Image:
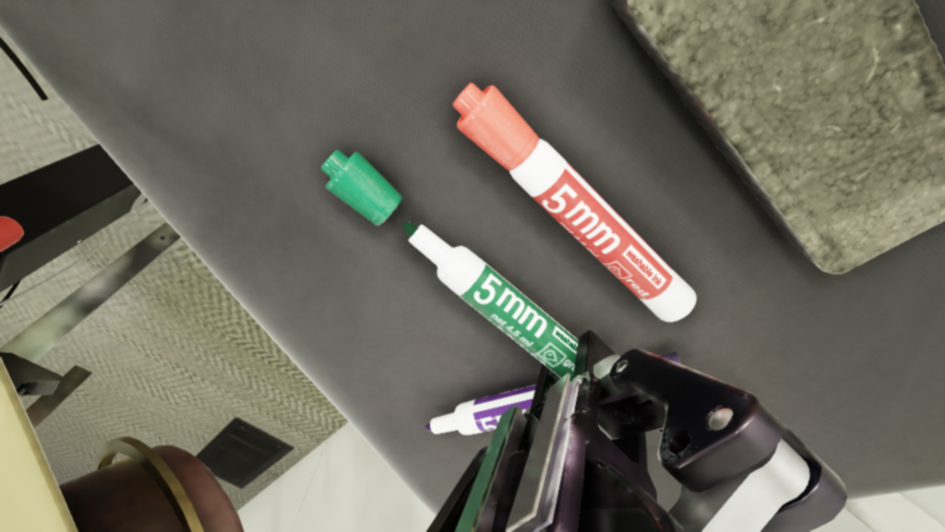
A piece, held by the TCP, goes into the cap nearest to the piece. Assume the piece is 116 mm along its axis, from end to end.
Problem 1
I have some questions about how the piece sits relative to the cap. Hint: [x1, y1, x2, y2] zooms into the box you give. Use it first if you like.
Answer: [350, 170, 480, 300]
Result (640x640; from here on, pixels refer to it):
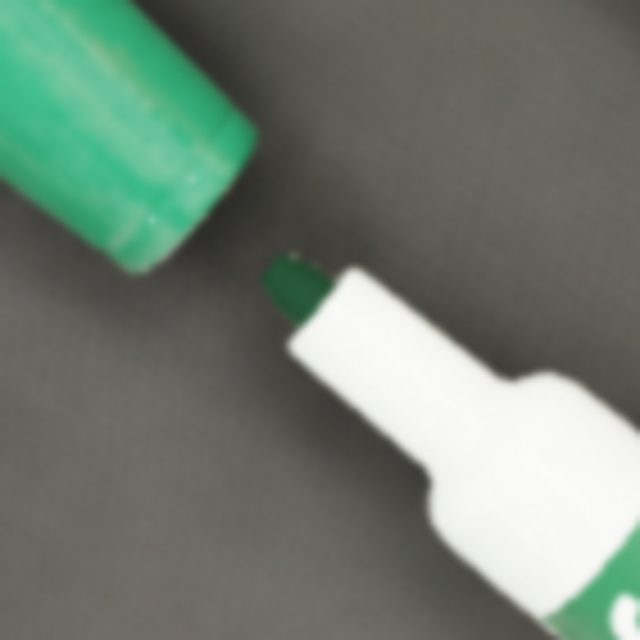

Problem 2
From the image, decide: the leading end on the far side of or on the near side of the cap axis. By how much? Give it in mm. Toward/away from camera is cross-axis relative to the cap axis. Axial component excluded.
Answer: Hard to tell from this view: somewhere between 6.0 mm to the near side and 6.0 mm to the far side. A closer look or another angle would help.

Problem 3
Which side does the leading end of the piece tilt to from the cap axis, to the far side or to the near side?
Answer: far side

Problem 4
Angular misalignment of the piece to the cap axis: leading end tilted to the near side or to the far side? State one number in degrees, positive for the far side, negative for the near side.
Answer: 9.1

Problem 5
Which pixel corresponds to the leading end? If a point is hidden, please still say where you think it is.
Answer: [270, 265]

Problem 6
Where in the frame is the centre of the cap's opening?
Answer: [197, 203]

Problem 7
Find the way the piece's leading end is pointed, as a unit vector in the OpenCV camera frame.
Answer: [-0.76, -0.63, -0.19]

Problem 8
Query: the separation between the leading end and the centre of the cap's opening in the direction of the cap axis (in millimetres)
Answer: 7.1

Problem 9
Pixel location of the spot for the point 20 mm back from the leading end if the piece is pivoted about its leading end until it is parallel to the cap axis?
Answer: [451, 421]

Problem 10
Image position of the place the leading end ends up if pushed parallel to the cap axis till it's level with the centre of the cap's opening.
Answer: [202, 207]
